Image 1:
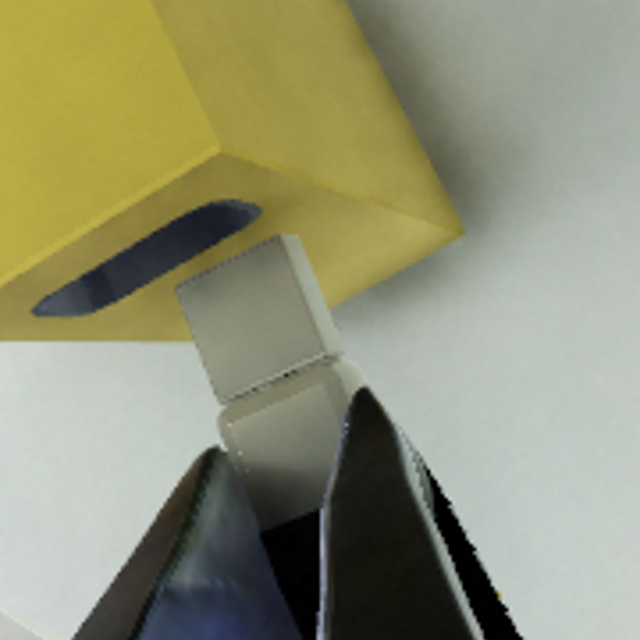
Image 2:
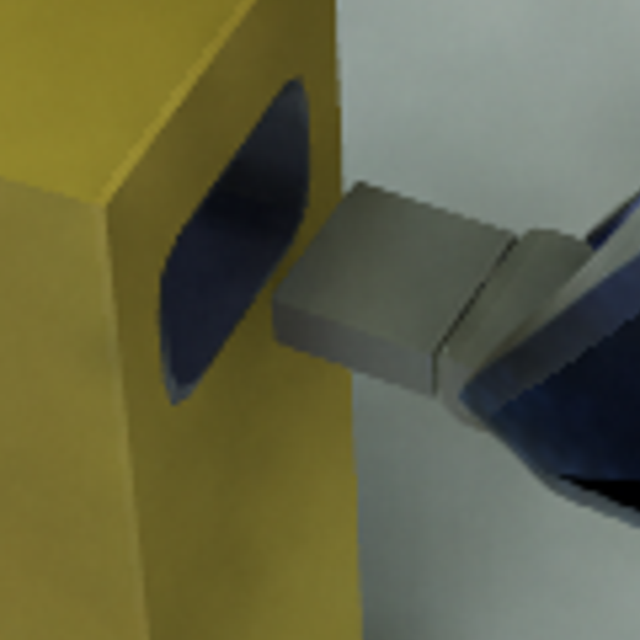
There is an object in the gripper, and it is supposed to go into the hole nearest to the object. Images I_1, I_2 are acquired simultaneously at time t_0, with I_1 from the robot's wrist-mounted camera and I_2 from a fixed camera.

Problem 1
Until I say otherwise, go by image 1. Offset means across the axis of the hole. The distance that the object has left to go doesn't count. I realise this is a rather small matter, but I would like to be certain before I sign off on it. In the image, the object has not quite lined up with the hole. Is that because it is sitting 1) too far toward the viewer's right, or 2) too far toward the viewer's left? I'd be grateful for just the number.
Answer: 1

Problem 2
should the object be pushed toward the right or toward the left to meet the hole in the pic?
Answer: toward the left

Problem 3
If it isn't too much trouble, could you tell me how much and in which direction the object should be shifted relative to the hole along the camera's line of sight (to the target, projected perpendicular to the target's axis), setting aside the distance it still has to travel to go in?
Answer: 3.5 mm toward the camera

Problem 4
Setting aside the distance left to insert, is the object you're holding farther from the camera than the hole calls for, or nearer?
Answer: Farther

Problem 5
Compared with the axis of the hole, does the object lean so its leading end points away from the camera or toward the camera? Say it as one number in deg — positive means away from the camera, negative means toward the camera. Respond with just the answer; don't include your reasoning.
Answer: -1

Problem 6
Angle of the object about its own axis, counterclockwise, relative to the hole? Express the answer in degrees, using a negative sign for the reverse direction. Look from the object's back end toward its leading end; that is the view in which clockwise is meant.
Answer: 4
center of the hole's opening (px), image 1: (147, 261)
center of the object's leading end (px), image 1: (235, 260)
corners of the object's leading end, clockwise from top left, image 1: (170, 286), (279, 231), (300, 234), (193, 287)
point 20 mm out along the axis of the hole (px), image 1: (240, 462)
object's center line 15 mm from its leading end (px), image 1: (294, 411)
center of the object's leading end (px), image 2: (314, 259)
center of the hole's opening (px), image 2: (237, 240)
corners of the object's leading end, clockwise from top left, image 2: (355, 176), (359, 224), (272, 344), (266, 297)
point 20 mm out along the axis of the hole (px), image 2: (528, 325)
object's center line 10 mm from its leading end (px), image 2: (449, 306)
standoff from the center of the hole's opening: 2.5 mm
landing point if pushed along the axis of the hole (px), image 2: (279, 249)
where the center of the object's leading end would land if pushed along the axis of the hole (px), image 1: (223, 236)
